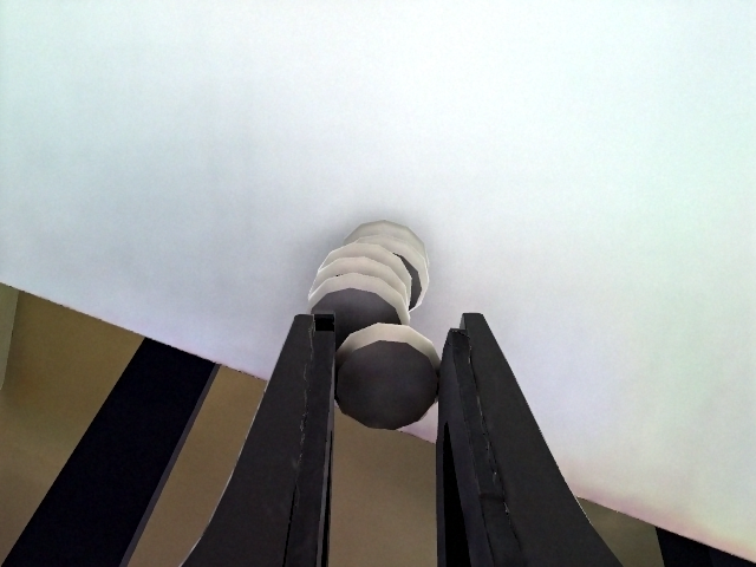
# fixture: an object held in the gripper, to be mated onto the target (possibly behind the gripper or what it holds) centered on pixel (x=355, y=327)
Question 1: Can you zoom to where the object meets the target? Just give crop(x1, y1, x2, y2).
crop(220, 230, 490, 500)
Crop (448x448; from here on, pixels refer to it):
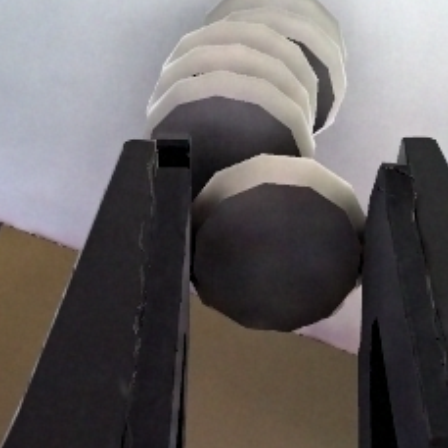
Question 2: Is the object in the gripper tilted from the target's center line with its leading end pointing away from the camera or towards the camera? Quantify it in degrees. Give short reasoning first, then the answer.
If it were straight, the object would be seen about 40° from end-on
It's seen about 28° from end-on
Its tail end leans 40 - 28 = 12° towards the camera, so its leading end points away from the camera
Answer: Away, 12°
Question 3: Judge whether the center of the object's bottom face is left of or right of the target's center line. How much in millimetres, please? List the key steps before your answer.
Leading end at (275, 233), target at (224, 162)
Gap along the axis ≈ 8.0 mm
Pushed straight on, it lands at (284, 178)
Its miss has a component of 62.3 px right
Scale that way ≈ 10.79 px/mm
Offset = 62.3 / 10.79 = 5.8 mm
Answer: Right, 5.8 mm
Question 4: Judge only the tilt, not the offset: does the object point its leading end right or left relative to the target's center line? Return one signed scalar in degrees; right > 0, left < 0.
-6
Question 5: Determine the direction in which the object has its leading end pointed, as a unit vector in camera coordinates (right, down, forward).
[-0.02, -0.36, 0.93]
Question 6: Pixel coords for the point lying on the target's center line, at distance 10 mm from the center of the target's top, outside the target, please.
(208, 230)
